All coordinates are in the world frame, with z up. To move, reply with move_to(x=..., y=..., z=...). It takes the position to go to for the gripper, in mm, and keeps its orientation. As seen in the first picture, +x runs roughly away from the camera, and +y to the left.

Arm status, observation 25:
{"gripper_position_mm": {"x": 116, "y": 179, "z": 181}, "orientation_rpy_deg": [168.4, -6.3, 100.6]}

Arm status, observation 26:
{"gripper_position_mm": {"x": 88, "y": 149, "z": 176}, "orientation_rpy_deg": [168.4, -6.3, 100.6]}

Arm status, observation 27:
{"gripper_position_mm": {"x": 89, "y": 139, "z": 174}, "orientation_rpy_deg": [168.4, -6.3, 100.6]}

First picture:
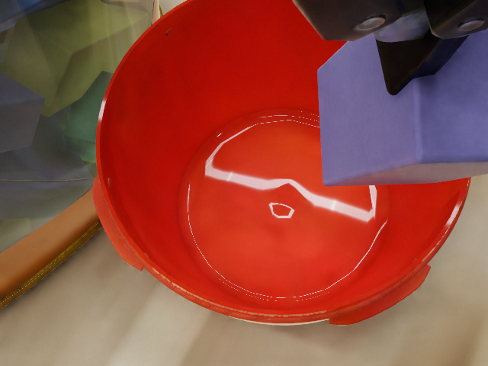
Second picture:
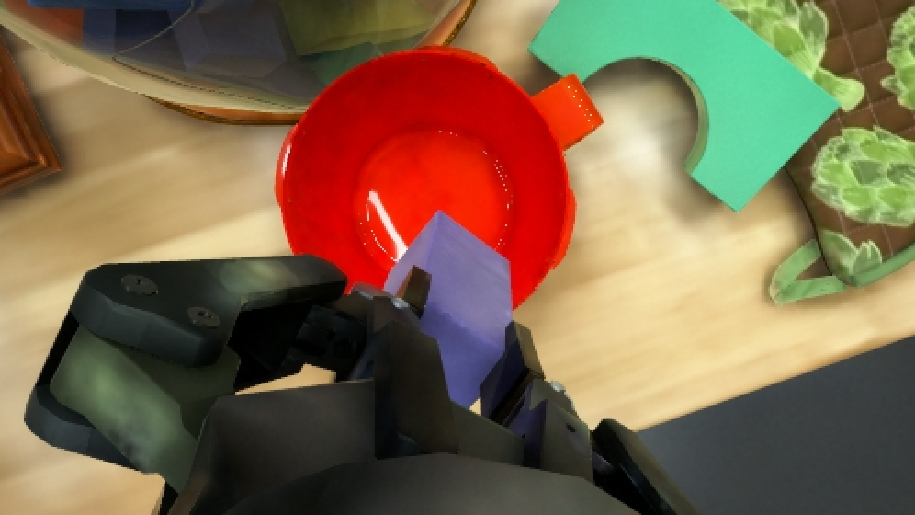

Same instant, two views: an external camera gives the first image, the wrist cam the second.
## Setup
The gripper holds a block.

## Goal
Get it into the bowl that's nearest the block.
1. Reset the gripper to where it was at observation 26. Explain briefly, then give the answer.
Now at {"x": 89, "y": 139, "z": 174}
Move by {"x": -1, "y": 10, "z": 2}
x: 89 - 1 = 88
y: 139 + 10 = 149
z: 174 + 2 = 176
Answer: move_to(x=88, y=149, z=176)
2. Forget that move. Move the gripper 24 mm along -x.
move_to(x=65, y=139, z=174)
